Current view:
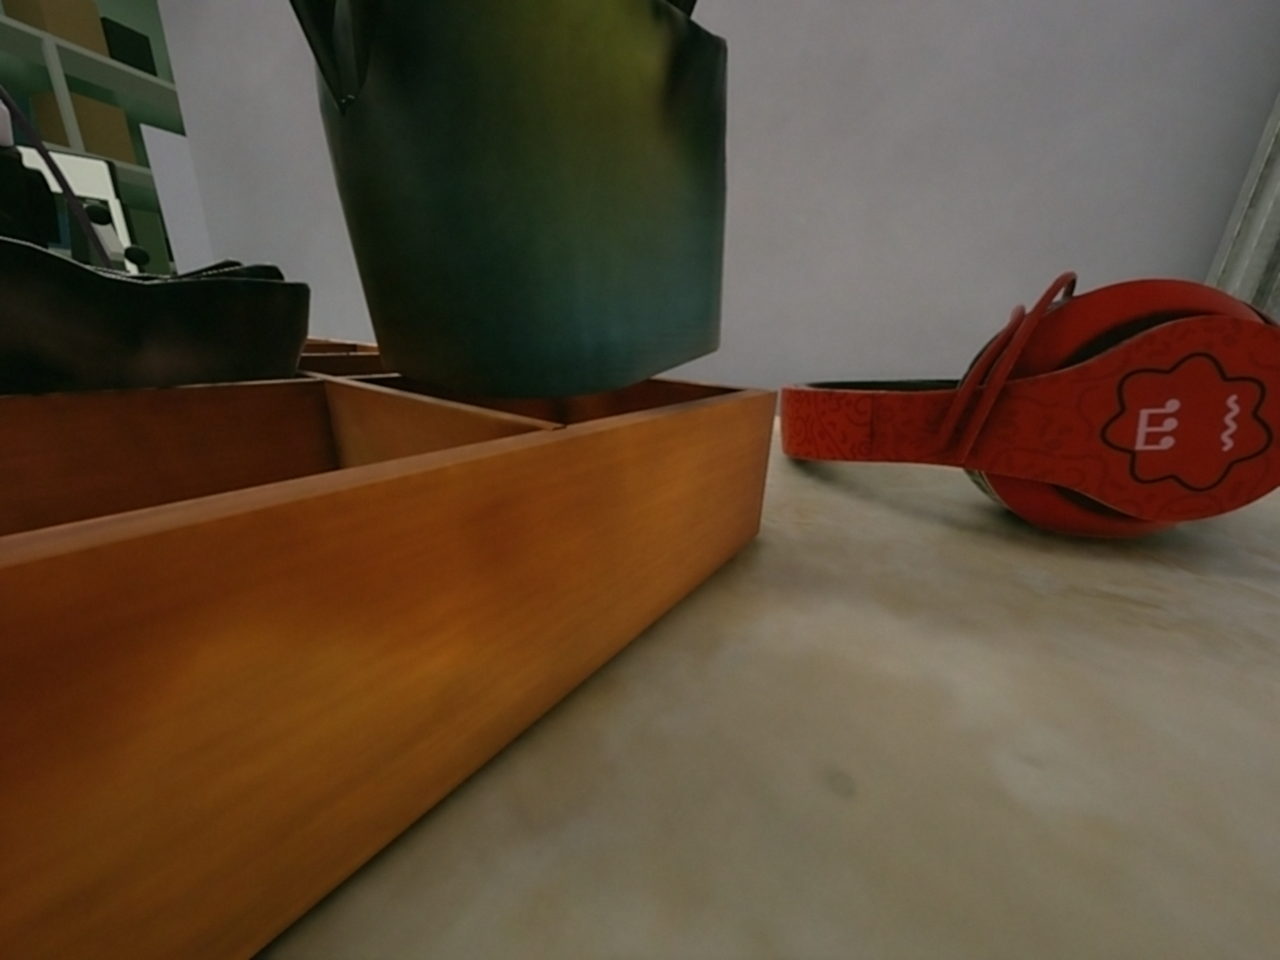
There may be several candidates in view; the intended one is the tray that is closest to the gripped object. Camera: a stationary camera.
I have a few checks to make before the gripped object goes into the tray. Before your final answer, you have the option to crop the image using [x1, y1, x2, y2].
[240, 0, 940, 700]
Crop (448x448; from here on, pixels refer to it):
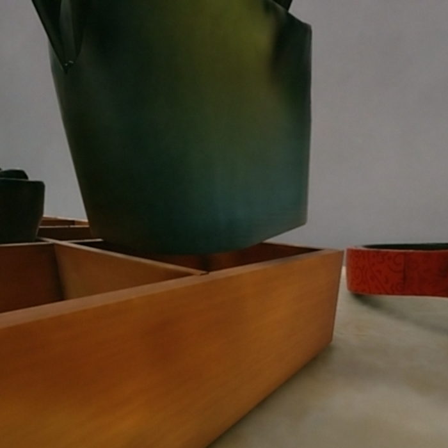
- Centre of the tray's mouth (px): (203,246)
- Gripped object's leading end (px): (204,225)
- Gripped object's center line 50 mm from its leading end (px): (190,85)
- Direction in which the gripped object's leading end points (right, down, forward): [0.02, 0.89, 0.45]
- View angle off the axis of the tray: 83 deg
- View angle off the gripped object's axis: 79 deg
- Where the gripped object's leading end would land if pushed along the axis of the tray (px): (204,246)
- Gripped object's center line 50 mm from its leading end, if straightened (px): (203,91)
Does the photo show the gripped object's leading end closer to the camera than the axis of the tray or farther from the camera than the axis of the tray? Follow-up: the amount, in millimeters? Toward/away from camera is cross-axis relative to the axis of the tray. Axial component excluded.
Can't tell exactly from this view: probably between 8.0 mm closer and 7.0 mm farther. I'd look again from closer, or from another side.
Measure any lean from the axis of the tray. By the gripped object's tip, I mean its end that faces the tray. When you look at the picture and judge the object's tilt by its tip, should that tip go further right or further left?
The tip should go further left.
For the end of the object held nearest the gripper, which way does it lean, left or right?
left
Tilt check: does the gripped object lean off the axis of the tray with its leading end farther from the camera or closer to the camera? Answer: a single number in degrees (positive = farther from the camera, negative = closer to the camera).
8
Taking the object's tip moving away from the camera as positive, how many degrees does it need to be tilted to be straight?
-8°
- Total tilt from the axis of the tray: 9 deg
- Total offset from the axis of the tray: 0.8 mm
